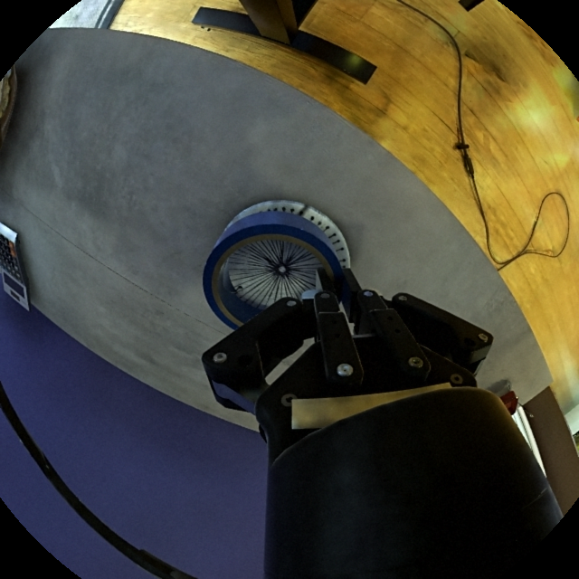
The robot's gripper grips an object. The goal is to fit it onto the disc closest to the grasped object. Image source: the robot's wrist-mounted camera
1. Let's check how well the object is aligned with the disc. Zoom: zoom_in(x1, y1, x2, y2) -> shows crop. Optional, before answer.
zoom_in(170, 130, 400, 360)
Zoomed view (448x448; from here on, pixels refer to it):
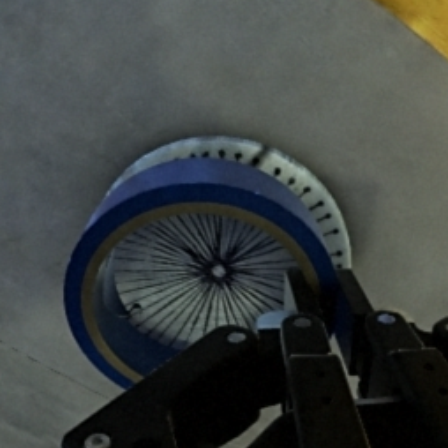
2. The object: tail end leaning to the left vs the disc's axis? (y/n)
No
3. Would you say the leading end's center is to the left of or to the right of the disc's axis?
Left
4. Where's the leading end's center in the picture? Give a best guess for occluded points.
[202, 277]
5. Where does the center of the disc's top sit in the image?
[217, 270]
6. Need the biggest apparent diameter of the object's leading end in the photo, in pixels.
247 px
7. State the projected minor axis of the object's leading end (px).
212 px
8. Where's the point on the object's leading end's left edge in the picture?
[80, 255]
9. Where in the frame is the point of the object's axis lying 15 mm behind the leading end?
[201, 300]
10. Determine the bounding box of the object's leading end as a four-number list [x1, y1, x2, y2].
[81, 157, 326, 370]
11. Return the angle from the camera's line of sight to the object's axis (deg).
31.9°
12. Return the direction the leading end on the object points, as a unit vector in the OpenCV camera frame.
[-0.02, -0.58, 0.81]
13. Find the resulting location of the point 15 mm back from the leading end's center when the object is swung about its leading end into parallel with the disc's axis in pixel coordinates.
[197, 299]
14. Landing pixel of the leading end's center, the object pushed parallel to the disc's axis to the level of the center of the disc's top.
[205, 268]
